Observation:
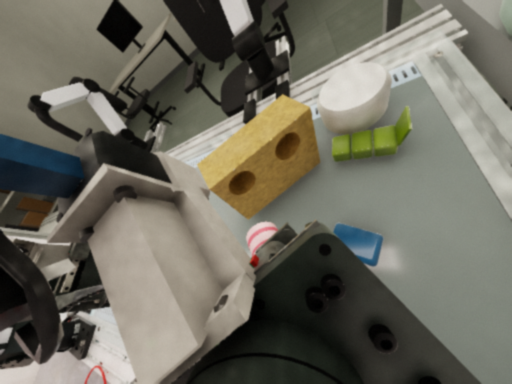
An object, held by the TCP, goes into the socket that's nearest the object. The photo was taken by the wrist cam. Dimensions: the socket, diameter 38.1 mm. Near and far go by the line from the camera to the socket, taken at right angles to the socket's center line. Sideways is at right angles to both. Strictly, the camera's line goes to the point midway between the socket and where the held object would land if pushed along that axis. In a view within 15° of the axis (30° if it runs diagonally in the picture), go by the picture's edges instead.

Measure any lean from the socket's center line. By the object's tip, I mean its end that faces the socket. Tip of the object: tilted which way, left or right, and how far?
5.2° to the right
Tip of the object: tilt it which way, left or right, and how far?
5.2° to the left
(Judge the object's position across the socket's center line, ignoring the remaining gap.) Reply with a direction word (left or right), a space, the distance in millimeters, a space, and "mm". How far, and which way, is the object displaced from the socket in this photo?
left 14.0 mm
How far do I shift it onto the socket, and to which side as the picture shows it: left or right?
14.0 mm to the right
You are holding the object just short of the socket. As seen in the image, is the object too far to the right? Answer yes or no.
No
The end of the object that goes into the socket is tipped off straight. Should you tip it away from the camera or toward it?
toward
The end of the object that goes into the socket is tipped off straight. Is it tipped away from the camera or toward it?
away
